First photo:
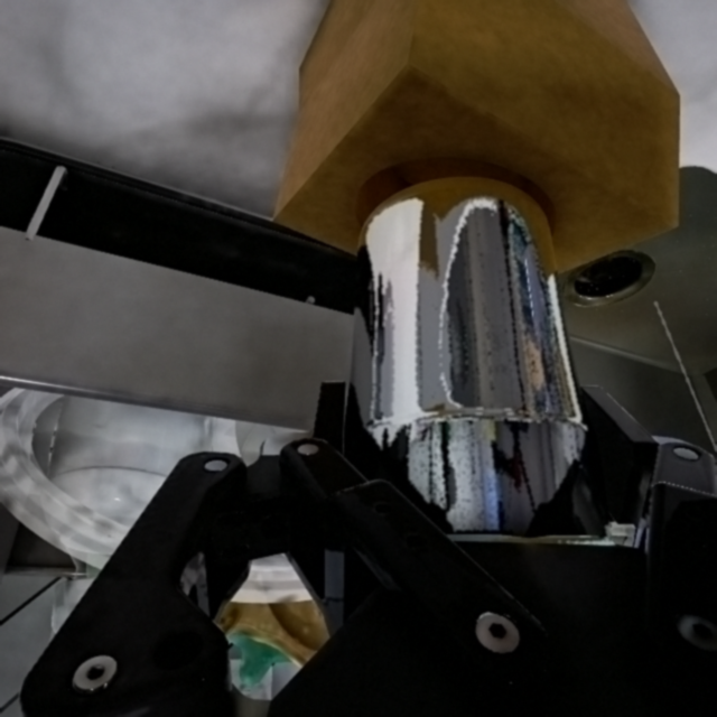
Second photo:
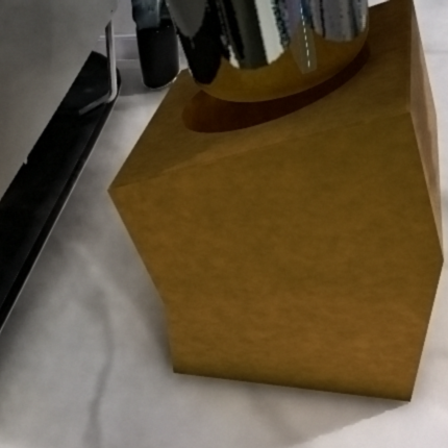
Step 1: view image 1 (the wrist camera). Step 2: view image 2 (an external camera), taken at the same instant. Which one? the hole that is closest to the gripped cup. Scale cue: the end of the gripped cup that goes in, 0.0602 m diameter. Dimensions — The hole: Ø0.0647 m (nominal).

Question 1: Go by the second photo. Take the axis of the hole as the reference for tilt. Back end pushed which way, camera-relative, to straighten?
Away from the camera.
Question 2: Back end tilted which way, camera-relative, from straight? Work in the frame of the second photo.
Toward the camera.
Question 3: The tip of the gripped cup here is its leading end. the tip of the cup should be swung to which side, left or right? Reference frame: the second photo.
right
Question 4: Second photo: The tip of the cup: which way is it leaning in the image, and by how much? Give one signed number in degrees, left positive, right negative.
6°
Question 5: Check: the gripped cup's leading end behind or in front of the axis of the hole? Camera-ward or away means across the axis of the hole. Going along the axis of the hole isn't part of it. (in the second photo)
behind
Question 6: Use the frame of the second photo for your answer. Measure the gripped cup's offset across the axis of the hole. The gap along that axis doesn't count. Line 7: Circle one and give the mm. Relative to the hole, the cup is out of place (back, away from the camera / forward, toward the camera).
Back, away from the camera, 1.8 mm
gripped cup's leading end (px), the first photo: [450, 228]
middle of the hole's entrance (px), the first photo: [452, 221]
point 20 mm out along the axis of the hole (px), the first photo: [444, 277]
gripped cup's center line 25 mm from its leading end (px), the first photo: [454, 299]
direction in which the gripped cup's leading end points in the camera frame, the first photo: [0.01, -0.94, 0.35]
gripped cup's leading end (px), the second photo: [278, 60]
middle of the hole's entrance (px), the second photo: [271, 82]
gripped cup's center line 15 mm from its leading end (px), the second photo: [270, 17]
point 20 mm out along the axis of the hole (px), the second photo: [252, 24]
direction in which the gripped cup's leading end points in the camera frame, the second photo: [0.32, 0.69, 0.64]
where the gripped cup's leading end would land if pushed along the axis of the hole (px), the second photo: [283, 75]
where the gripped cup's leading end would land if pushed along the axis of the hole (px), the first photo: [452, 213]
